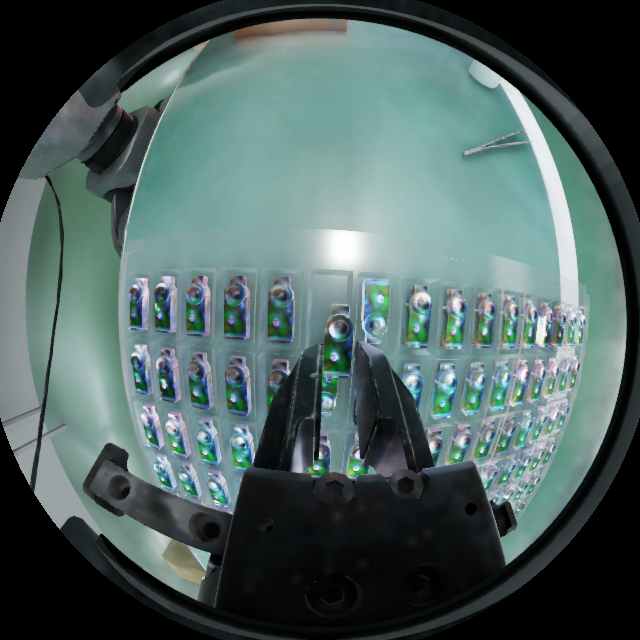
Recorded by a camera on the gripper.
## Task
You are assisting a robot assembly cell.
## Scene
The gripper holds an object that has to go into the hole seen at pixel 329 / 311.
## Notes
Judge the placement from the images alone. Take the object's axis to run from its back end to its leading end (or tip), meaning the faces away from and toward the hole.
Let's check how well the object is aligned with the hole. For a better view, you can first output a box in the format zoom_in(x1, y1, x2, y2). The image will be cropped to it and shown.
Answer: zoom_in(230, 280, 440, 490)
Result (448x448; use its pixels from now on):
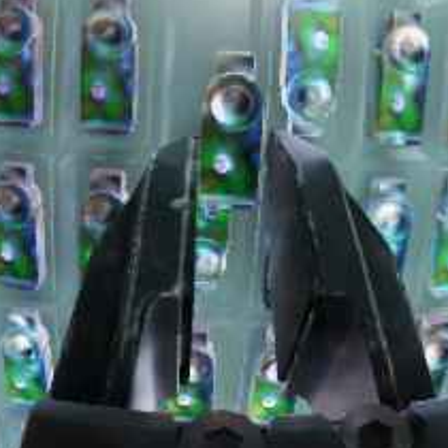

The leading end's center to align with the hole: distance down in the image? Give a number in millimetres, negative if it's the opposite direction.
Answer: -13

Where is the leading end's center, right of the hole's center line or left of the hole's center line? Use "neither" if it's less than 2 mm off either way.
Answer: right

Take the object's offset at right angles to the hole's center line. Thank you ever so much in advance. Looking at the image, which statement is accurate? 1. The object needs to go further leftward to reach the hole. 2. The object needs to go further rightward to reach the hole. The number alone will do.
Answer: 1

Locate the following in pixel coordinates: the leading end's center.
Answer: (230, 125)

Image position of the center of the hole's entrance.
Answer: (211, 66)

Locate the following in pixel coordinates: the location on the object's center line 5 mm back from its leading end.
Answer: (231, 131)

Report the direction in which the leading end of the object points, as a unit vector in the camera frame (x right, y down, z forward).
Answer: [0.02, -0.15, 0.99]

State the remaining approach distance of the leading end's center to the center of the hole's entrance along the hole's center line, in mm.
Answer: Hard to tell when looking along the axis: roughly 0 to 12 mm. A side view would help.

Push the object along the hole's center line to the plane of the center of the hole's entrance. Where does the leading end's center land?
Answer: (229, 122)

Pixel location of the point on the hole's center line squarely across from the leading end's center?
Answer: (212, 67)
